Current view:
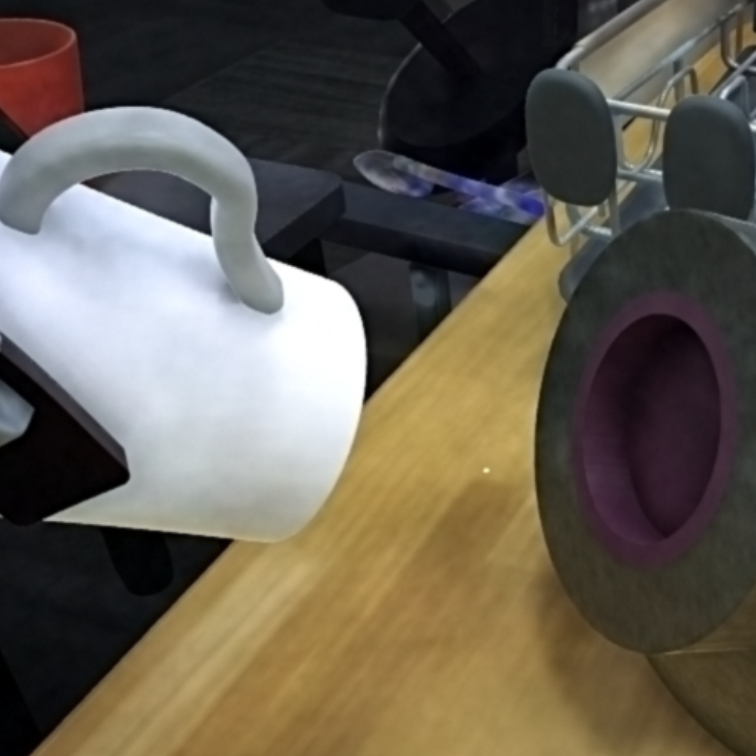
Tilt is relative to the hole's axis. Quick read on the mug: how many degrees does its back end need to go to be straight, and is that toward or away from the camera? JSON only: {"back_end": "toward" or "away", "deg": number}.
{"back_end": "away", "deg": 7}
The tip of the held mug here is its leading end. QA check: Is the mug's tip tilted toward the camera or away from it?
The tip is tilted 7° away from the camera.
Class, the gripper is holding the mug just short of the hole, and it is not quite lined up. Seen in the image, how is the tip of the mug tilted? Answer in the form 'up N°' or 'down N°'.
down 7°
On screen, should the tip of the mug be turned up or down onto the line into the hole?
up
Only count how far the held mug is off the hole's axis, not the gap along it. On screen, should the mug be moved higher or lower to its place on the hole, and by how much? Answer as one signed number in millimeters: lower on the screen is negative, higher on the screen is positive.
+4.1 mm
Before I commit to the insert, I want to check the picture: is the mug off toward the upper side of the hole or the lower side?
It's off toward the lower side in the picture.
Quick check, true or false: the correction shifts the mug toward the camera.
True
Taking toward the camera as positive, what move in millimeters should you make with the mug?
8.0 mm
